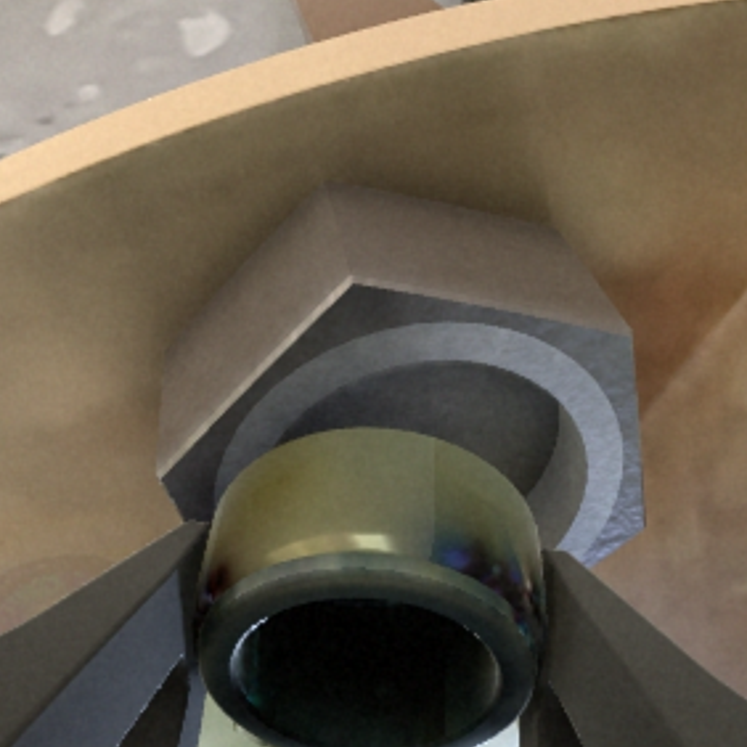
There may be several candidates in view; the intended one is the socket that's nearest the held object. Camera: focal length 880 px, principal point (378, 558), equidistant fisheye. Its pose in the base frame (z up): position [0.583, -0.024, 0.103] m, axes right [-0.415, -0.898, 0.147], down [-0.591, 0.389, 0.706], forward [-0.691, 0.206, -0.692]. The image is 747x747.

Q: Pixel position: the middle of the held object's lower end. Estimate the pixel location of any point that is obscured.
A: (375, 550)

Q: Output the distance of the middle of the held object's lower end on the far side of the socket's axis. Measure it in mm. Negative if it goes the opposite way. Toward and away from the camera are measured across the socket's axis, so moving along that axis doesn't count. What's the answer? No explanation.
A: 1

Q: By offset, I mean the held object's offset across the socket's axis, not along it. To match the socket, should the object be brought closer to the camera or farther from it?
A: Closer

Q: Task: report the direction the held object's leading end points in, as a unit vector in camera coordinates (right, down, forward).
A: [0.05, -0.73, 0.68]

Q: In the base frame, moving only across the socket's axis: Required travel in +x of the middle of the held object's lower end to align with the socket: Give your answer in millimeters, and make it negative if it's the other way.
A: -1

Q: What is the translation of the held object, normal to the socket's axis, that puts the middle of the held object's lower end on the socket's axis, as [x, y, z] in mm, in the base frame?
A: [-0.8, -6.5, 0.0]

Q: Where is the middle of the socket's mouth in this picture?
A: (424, 504)

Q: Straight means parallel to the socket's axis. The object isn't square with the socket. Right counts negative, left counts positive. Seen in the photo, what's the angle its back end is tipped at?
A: 11°

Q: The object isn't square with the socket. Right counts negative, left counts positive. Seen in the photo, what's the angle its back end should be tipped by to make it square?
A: -11°

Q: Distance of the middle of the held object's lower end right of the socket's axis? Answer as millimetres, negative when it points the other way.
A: -6

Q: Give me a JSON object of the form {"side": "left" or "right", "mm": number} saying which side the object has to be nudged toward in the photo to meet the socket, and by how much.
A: {"side": "right", "mm": 6}

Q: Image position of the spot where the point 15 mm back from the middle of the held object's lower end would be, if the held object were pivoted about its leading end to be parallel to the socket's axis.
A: (397, 659)

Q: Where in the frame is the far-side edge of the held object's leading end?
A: (401, 649)

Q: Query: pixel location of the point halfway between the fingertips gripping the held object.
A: (372, 581)

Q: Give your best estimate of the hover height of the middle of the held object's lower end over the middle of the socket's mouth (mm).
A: 4 mm

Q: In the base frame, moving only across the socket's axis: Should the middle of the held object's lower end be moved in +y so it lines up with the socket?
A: no

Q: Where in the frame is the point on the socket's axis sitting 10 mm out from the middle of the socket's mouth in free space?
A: (442, 569)

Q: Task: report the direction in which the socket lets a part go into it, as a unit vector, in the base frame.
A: [0.00, 0.00, -1.00]

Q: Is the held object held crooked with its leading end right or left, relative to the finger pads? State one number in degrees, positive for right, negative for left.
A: 0

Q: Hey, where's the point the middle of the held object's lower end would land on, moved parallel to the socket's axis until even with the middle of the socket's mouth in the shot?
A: (369, 523)
